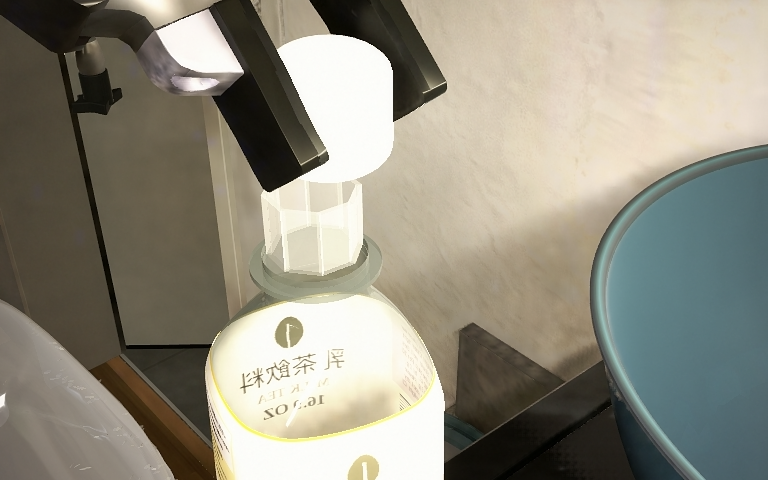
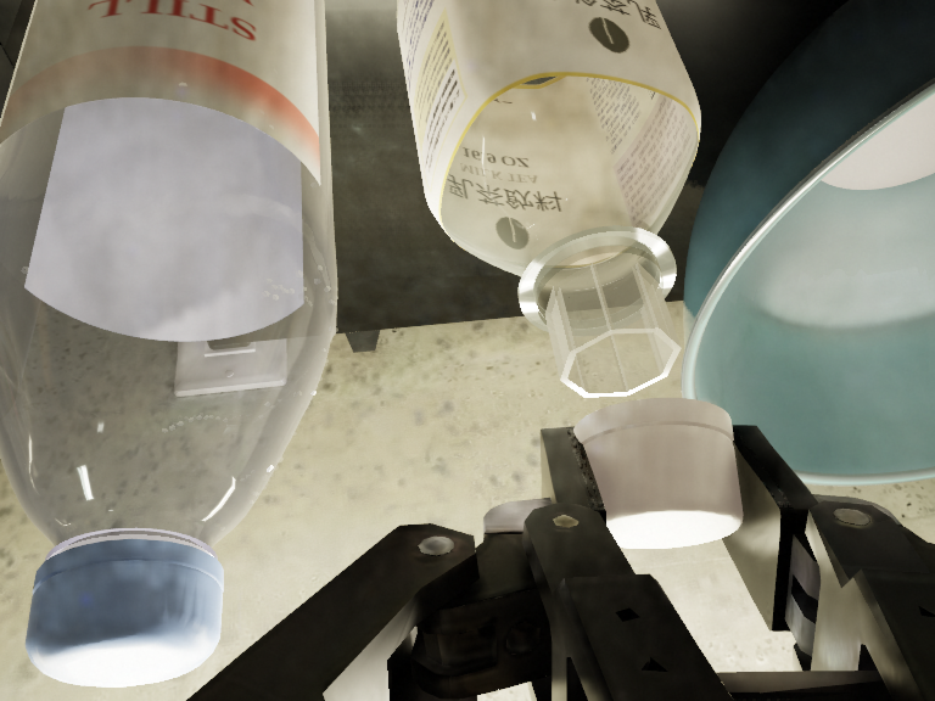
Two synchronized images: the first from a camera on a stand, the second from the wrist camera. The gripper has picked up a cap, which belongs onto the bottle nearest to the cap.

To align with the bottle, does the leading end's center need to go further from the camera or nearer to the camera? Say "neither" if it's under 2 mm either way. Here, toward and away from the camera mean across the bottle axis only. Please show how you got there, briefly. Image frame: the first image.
The first image: leading end at (329, 141), bottle at (311, 189)
The second image: leading end at (650, 427), bottle at (619, 364)
Let g be the gap along the axis, d the offset away from the first image's camera, and s the offset to the right in the first image
s ≈ 4.6 mm
In the first image it looks 10.8 mm out along the axis: 0.87 g + 0.5 d - 0.01 s = 10.8
In the second image it looks 13.0 mm out along the axis: 0.84 g - 0.32 d + 0.43 s = 13.0
Solving: g = 12.9 mm, d = -0.7 mm
So: neither
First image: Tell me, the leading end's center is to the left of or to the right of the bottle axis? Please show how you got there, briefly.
Leading end at (329, 141), bottle at (311, 189)
Gap along the axis ≈ 12.8 mm
Pushed straight on, it lands at (330, 189)
Its miss has a component of 19.6 px to the right
Scale that way ≈ 4.25 px/mm
Offset = 19.6 / 4.25 = 4.6 mm
So: right
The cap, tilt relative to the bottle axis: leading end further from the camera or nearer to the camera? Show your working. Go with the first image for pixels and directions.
If it were straight, the cap would be seen about 63° from end-on
It's seen about 51° from end-on
Its back end leans 63 - 51 = 12° nearer to the camera, so its leading end points further from the camera
So: further
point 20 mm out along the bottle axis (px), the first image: (307, 111)
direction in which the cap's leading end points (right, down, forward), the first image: [-0.02, 0.71, 0.71]
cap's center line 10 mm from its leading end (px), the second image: (656, 478)
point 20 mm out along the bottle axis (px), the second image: (645, 454)
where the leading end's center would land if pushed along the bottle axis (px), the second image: (634, 372)
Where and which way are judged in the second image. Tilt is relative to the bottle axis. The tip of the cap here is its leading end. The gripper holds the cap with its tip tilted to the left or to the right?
The tip is tilted to the right.
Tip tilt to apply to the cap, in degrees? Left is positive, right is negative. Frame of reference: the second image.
+9°
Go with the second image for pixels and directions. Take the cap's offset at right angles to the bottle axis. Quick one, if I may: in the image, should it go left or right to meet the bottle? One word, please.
left
